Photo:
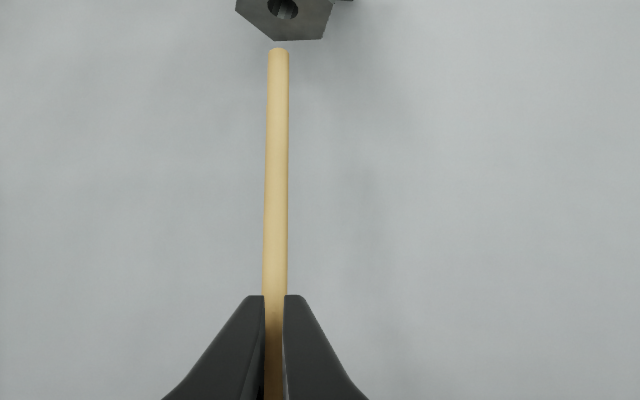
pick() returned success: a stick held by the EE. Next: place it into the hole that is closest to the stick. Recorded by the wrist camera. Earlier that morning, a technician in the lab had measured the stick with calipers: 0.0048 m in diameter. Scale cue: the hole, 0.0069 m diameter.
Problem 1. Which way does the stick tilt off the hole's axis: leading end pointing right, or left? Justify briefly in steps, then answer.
Leading end at (278, 53)
50 mm back along its center line: (275, 263)
If it were straight, that would be at (213, 257)
The difference has a component of 60.1 px right
At about 5.38 px/mm, that's 60.1 / 5.38 = 11.2 mm
Its tail end leans asin(11.2 / 50) = 13° that way, so its leading end points left
Final answer: left
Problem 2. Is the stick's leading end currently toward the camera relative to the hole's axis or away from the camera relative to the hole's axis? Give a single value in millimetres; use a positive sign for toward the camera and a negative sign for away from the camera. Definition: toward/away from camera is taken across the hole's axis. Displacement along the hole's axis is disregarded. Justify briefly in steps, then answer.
Leading end at (278, 53), hole at (282, 7)
Gap along the axis ≈ 5.1 mm
Pushed straight in, it lands at (284, 36)
Its miss has a component of 26.5 px away from the camera
Scale that way ≈ 3.08 px/mm
Offset = 26.5 / 3.08 = 8.6 mm
Final answer: -8.6
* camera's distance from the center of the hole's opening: 14.9 cm
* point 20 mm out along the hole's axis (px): (258, 80)
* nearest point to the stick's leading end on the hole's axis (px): (276, 25)
